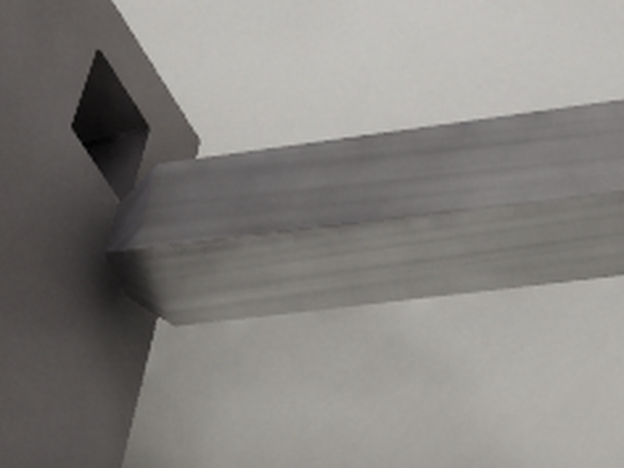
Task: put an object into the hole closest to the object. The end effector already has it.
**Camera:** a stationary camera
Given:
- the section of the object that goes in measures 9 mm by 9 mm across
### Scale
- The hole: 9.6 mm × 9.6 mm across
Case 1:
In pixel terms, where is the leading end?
(120, 250)
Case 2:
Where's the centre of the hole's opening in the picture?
(112, 127)
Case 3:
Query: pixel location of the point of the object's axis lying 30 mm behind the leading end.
(489, 203)
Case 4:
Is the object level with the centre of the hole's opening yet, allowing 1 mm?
yes
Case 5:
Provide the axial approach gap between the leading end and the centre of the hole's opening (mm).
0.5 mm
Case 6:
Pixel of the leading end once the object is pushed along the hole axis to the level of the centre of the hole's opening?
(114, 251)
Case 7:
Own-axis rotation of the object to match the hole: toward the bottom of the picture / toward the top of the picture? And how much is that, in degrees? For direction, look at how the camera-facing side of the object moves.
up, 3°
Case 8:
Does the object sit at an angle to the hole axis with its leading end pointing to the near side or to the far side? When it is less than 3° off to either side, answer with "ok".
near side
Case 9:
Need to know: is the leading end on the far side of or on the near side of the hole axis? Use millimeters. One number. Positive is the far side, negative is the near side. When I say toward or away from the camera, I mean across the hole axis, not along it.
-4.0
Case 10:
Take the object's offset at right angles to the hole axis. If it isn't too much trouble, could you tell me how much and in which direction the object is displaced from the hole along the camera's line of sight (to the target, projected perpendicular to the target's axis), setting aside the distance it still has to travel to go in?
4.0 mm toward the camera
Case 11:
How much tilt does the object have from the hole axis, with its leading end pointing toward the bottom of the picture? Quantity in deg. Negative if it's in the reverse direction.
-7
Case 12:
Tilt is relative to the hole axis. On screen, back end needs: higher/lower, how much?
Higher, 7°
